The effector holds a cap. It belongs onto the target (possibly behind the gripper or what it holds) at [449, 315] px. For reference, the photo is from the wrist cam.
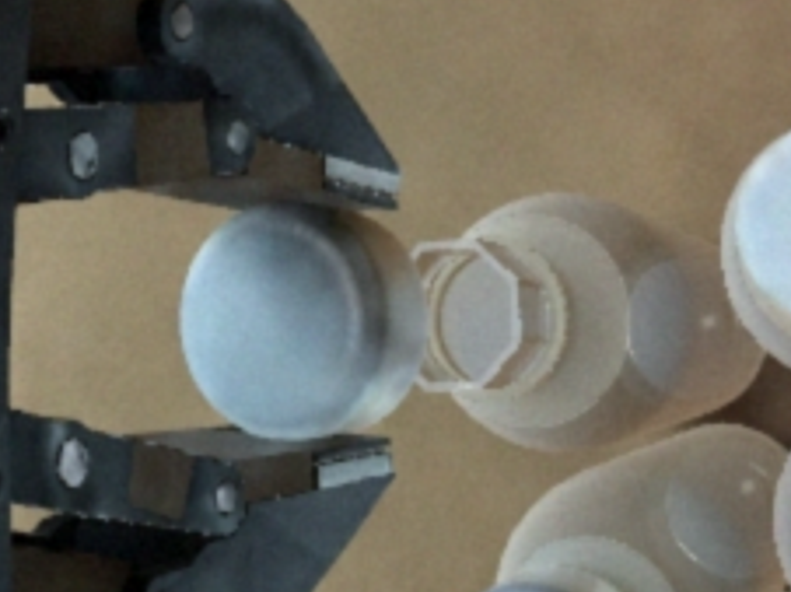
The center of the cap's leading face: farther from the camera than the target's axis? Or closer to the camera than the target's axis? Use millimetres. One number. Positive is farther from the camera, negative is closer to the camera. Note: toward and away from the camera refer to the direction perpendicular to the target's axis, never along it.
6
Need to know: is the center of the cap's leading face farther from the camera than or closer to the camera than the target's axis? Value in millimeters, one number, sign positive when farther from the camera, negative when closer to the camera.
6
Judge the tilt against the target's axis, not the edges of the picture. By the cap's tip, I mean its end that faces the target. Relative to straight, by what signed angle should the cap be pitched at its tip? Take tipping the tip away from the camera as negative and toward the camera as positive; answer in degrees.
+3°
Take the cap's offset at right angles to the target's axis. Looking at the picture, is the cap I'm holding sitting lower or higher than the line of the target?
lower
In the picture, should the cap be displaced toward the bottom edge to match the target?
No
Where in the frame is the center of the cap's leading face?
(329, 321)
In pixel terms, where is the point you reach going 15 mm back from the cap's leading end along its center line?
(283, 320)
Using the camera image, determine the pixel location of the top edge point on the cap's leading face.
(334, 207)
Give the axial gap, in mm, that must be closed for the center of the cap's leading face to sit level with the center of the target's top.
32 mm
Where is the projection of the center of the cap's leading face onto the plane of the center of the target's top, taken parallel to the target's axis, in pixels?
(416, 324)
